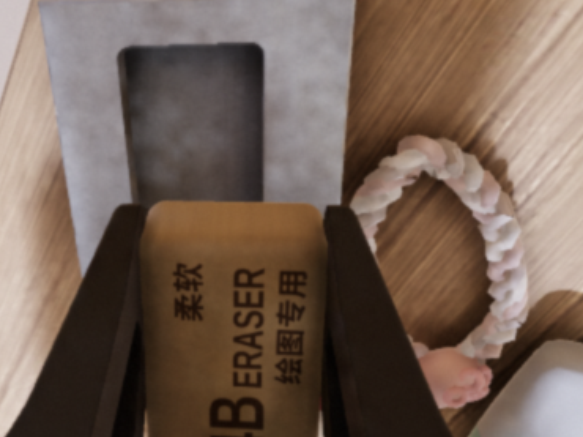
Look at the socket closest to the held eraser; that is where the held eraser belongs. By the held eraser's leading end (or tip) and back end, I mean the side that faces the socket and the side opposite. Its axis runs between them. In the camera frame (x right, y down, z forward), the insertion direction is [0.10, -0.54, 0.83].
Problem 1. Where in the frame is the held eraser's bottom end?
(233, 314)
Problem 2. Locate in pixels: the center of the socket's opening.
(194, 144)
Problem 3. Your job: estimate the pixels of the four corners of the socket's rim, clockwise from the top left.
(115, 46), (264, 41), (263, 231), (134, 231)
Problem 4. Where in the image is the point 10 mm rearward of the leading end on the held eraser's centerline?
(232, 351)
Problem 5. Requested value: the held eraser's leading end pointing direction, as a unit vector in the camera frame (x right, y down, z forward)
[0.12, -0.38, 0.92]
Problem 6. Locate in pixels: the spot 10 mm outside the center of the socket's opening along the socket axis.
(191, 172)
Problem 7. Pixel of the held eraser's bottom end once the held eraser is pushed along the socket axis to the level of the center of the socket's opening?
(234, 188)
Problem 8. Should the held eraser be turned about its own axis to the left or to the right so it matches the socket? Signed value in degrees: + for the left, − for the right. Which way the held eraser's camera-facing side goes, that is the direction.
1
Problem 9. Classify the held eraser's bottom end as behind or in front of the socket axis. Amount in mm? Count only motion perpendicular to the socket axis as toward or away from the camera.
behind, 9.2 mm
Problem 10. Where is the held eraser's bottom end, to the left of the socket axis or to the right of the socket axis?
right
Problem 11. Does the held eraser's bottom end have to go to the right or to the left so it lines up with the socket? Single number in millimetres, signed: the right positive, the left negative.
-8.3
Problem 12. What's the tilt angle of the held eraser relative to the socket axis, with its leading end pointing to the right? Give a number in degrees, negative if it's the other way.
1
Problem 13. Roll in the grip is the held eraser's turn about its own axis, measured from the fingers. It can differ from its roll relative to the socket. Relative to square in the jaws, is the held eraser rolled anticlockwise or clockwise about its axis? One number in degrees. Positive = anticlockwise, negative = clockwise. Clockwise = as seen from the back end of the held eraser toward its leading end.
-1
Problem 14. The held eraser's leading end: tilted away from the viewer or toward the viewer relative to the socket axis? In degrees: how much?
away, 10 degrees
